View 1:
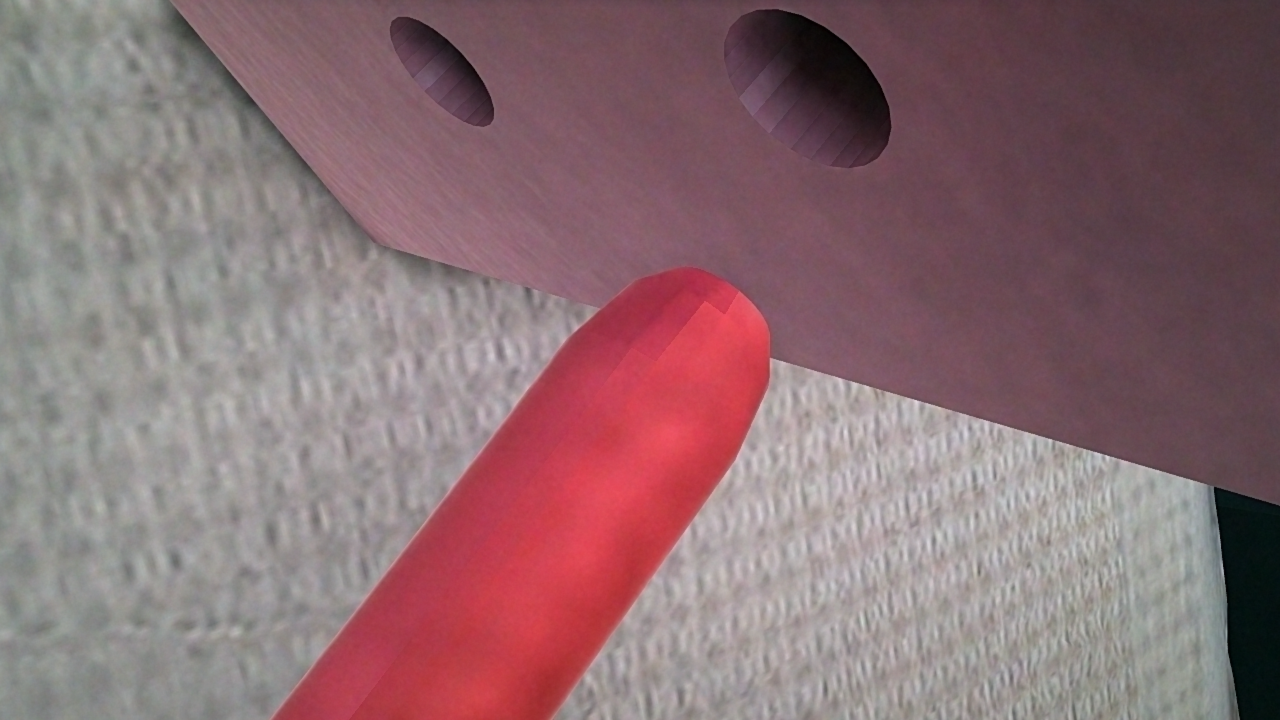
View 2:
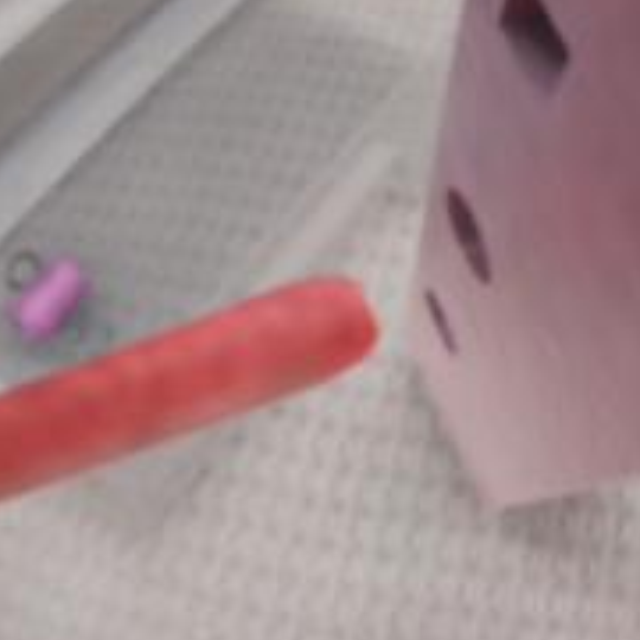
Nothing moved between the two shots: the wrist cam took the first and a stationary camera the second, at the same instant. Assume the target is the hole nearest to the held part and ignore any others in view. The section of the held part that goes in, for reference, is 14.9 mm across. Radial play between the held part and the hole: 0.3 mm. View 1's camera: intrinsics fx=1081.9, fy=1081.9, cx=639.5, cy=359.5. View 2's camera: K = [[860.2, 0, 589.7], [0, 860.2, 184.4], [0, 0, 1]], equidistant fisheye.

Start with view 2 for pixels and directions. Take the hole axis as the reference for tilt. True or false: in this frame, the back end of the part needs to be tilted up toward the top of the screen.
False
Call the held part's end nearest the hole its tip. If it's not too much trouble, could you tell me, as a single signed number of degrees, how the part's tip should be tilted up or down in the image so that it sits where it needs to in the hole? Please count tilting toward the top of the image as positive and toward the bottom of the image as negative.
+1.5°
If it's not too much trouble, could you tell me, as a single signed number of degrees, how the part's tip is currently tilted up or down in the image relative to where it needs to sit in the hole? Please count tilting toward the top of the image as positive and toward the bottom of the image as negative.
-1.5°
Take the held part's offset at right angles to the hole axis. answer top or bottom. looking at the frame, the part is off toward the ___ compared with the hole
bottom
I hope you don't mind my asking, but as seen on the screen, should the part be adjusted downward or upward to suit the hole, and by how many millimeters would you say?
Upward, 4.7 mm
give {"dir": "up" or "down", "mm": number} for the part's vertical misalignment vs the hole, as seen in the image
{"dir": "down", "mm": 4.7}
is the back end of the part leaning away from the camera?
no
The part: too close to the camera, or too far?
Too close
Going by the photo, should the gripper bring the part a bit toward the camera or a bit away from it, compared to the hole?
A bit away from the camera, 3.5 mm.
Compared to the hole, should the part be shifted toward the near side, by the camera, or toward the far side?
Toward the far side, 3.5 mm.
